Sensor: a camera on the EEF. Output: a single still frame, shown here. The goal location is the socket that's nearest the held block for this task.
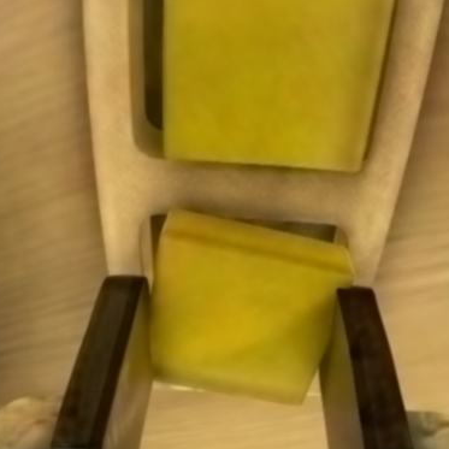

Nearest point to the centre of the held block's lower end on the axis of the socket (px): (238, 316)
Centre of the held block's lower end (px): (240, 298)
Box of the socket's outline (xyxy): [136, 213, 352, 366]
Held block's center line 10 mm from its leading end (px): (239, 329)
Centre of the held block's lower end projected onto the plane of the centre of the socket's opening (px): (241, 281)
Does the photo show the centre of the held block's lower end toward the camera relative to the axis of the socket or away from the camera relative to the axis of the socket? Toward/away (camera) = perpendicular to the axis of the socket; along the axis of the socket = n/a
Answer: Toward
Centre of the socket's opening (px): (239, 299)
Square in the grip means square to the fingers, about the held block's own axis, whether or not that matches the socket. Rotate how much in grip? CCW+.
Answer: +11.1°
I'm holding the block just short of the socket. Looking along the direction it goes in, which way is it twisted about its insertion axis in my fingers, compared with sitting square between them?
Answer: Clockwise
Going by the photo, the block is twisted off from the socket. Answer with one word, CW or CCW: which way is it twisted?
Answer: CW
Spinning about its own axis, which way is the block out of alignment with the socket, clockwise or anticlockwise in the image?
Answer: It's out clockwise.
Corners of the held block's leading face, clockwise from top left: (170, 205), (348, 245), (298, 373), (148, 344)
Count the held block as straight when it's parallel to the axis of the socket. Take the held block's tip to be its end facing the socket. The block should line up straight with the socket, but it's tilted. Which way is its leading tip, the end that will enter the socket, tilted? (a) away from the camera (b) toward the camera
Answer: a
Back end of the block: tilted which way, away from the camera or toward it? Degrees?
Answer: Toward the camera, 7.4°
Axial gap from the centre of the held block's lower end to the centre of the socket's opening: 5.0 mm
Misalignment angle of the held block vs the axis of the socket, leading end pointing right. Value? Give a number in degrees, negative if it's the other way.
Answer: +0.7
